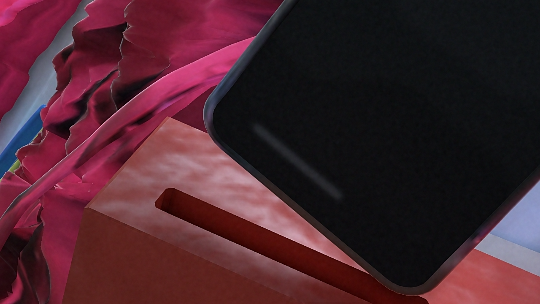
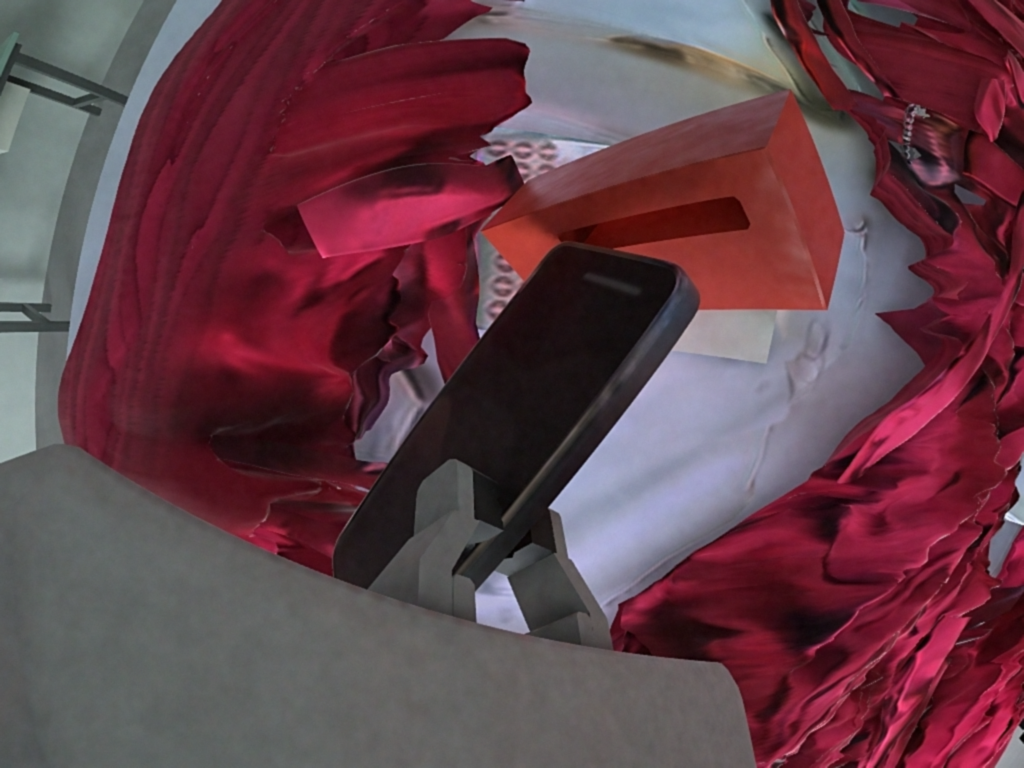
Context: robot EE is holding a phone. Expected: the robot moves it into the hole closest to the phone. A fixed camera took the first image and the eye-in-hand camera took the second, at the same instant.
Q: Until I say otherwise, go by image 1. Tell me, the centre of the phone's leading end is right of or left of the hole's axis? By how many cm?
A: left, 0.02 cm
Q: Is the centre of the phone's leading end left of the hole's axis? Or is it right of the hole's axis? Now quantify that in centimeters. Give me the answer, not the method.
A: left, 0.02 cm
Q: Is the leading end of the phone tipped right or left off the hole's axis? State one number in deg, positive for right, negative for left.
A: -19.9
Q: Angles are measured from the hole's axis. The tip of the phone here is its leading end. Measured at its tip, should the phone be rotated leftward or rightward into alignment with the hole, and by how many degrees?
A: Rightward, 19.9°
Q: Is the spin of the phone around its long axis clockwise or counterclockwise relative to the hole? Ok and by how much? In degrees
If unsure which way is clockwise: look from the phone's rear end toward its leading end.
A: counterclockwise, 0.1°
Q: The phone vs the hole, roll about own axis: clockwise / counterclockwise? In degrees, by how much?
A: counterclockwise, 0.1°
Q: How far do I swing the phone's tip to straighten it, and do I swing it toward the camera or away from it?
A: 6.9°, away from the camera
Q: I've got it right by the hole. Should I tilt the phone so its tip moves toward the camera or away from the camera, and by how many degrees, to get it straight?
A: Tip away from the camera, 6.9°
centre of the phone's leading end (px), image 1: [304, 212]
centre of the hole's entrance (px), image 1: [291, 253]
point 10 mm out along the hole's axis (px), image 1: [301, 225]
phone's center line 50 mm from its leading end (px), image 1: [422, 80]
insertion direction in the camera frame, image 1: [-0.26, 0.80, 0.54]
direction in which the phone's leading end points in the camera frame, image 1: [-0.59, 0.69, 0.42]
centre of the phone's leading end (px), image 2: [621, 256]
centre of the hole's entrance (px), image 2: [639, 229]
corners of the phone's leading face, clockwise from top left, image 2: [563, 237], [683, 261], [702, 284], [580, 254]
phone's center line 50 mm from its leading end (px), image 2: [527, 380]
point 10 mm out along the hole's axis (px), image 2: [627, 247]
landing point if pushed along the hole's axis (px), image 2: [640, 229]
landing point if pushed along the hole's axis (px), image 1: [290, 253]
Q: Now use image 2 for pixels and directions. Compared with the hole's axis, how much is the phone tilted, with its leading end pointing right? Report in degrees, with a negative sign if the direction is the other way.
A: 2.5
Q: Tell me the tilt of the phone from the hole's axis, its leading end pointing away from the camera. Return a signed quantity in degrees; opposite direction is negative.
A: -20.9
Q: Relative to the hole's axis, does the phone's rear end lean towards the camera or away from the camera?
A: away
